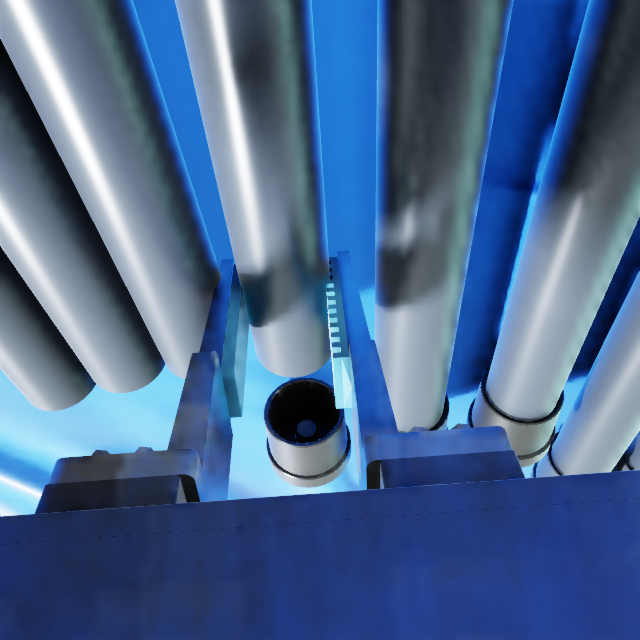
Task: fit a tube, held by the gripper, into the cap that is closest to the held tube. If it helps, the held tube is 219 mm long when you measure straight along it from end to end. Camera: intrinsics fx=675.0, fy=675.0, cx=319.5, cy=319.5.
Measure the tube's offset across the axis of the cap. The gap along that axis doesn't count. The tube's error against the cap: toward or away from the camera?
Away

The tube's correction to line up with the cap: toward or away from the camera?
Toward

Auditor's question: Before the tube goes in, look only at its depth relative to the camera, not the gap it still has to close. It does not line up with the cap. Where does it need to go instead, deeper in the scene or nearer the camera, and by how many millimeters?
Nearer the camera, 1.7 mm
